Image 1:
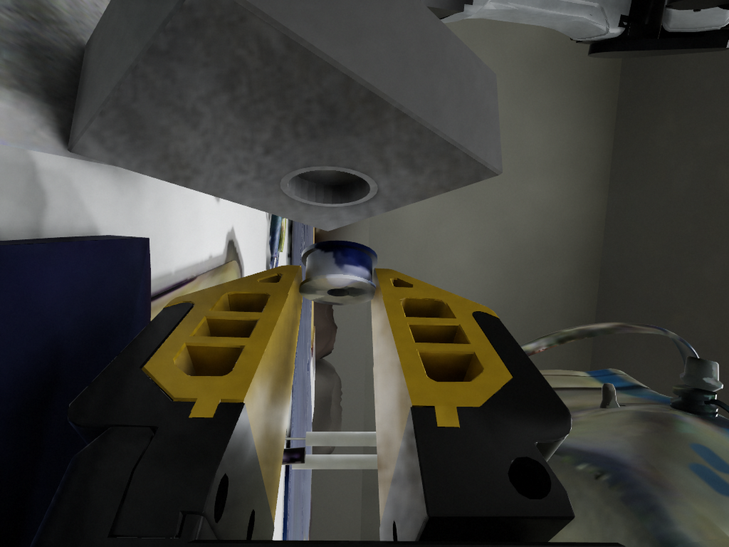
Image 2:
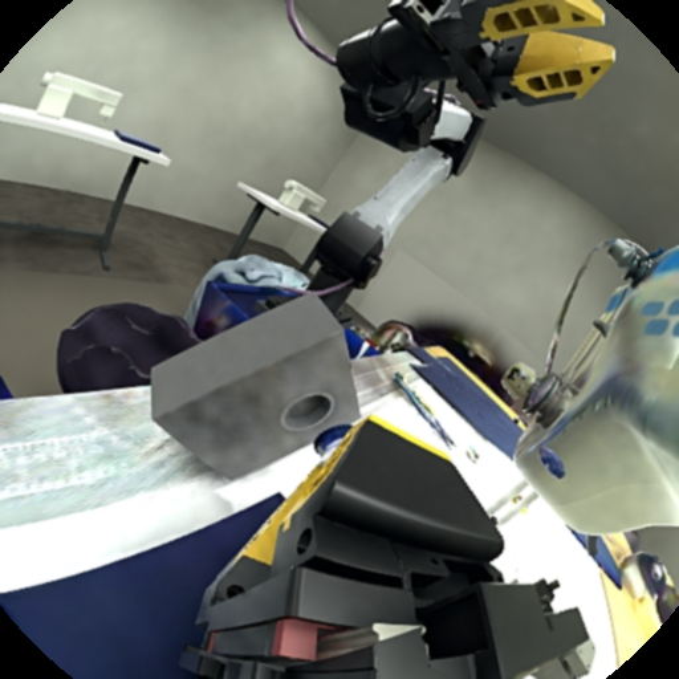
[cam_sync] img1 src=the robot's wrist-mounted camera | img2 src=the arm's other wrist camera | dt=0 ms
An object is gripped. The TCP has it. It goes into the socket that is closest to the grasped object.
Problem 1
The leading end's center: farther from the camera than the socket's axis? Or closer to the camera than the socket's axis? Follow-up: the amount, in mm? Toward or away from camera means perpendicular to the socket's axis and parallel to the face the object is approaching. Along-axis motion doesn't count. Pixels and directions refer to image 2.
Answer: 1 mm farther
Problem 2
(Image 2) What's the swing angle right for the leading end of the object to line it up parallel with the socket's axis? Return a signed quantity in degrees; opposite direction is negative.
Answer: -7.1
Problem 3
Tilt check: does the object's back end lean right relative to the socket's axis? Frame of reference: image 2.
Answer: No
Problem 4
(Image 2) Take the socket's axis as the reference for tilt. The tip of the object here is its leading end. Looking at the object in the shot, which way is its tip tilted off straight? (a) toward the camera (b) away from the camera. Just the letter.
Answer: b
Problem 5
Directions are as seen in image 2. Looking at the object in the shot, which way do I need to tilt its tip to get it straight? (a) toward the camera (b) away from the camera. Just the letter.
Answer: a
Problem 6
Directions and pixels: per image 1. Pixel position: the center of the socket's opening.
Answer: (329, 188)
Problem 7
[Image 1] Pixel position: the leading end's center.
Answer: (339, 257)
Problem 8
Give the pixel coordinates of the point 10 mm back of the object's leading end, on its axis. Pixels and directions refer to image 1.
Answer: (338, 290)
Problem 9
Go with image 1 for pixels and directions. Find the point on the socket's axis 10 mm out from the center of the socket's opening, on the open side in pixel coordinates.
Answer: (328, 221)
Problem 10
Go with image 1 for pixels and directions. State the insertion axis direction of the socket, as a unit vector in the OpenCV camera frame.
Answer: [0.01, -0.97, 0.22]
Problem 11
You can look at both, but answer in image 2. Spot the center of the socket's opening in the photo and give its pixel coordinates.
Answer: (308, 412)
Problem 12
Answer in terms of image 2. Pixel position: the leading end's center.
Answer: (337, 440)
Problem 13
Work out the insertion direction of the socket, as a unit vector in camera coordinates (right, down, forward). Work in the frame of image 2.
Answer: [-0.44, -0.60, 0.67]
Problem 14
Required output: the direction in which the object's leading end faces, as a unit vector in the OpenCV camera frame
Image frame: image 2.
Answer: [-0.31, -0.56, 0.77]
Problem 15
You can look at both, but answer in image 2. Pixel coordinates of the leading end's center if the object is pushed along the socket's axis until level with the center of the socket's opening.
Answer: (319, 408)
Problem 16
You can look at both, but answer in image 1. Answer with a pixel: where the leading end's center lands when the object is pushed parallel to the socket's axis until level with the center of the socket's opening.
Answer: (341, 195)
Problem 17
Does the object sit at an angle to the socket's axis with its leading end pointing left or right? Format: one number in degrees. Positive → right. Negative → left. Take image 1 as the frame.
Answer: +1.1
